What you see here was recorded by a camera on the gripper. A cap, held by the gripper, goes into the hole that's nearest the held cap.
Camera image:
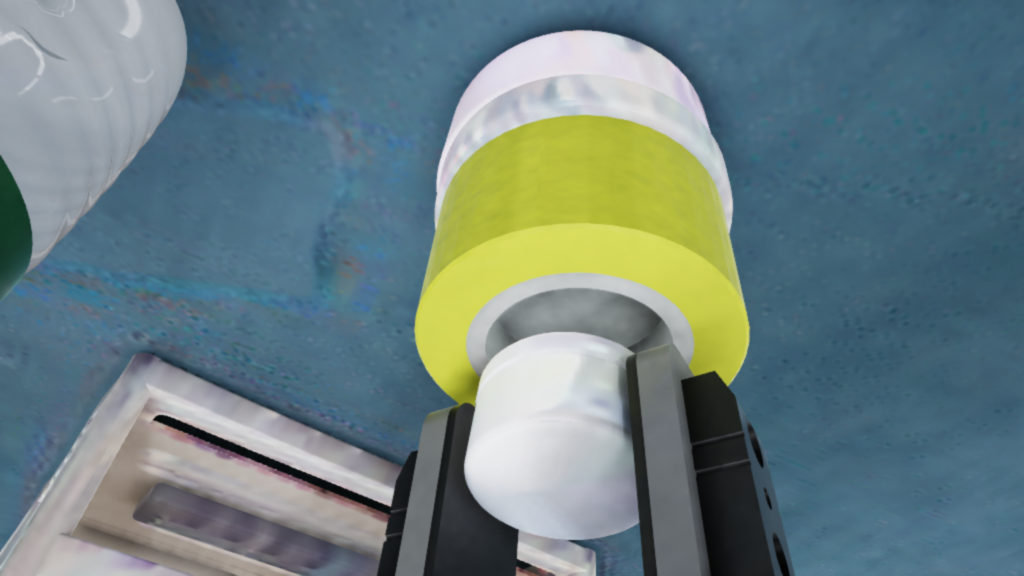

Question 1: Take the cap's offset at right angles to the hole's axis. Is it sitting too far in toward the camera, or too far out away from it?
Too far out away from it
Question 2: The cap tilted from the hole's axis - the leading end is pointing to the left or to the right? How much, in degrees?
right, 1°
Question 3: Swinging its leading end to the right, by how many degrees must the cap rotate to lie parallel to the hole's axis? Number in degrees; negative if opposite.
-1
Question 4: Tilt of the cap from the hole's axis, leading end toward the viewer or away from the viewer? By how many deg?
away, 6°
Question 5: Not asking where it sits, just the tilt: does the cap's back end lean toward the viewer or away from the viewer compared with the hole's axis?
toward
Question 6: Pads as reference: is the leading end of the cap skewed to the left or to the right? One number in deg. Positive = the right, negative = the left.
-1
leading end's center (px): [567, 392]
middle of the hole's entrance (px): [578, 352]
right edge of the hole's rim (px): [673, 354]
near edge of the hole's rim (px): [579, 286]
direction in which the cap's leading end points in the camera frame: [0.10, -0.64, 0.76]
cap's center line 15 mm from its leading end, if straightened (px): [566, 471]
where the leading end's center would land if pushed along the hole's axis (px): [568, 368]
